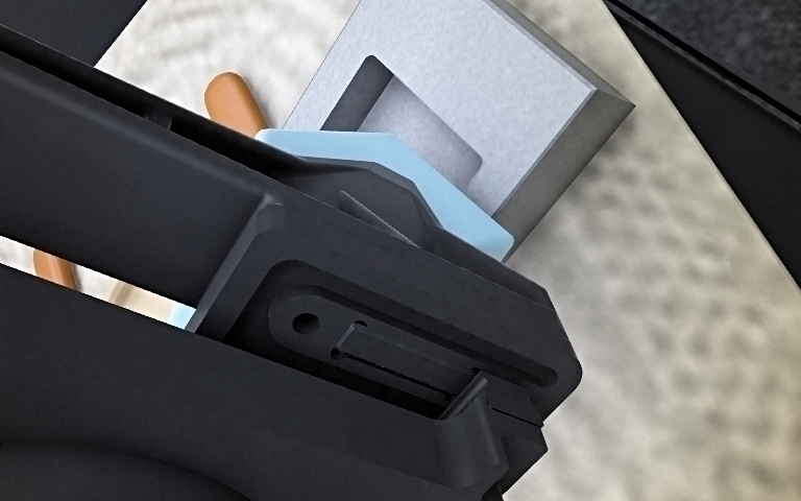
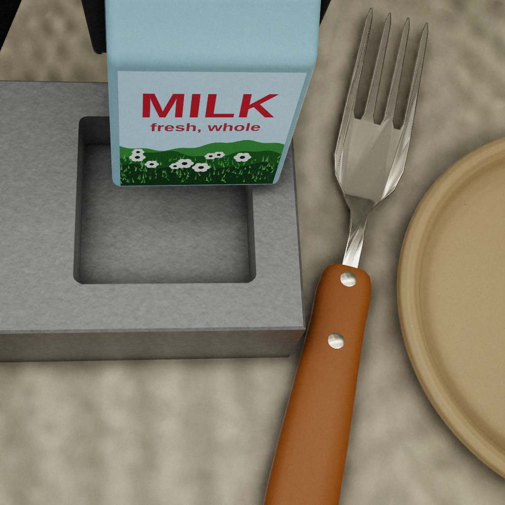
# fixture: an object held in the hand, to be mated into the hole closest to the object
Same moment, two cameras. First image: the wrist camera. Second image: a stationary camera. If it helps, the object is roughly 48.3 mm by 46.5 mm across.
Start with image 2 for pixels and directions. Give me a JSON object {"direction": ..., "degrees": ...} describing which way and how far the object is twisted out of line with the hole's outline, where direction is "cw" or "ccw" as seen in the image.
{"direction": "ccw", "degrees": 2}
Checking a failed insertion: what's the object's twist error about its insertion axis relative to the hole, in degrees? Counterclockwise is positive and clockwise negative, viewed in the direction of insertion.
2°
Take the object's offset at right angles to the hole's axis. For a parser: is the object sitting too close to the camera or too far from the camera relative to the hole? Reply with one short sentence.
It is too far from the camera.
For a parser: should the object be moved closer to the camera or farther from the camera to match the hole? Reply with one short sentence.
It should be moved closer to the camera.
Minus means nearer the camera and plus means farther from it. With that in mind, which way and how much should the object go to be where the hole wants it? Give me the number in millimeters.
-25 mm
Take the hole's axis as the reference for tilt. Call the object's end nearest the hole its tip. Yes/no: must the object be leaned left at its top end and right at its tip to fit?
yes
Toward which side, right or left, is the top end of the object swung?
right
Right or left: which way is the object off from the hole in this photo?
It's off to the right.
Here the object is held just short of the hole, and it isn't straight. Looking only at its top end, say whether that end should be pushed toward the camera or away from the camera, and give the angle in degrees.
Toward the camera, 5°
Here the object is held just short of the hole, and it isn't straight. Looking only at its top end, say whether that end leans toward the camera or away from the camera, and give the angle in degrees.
Away from the camera, 5°
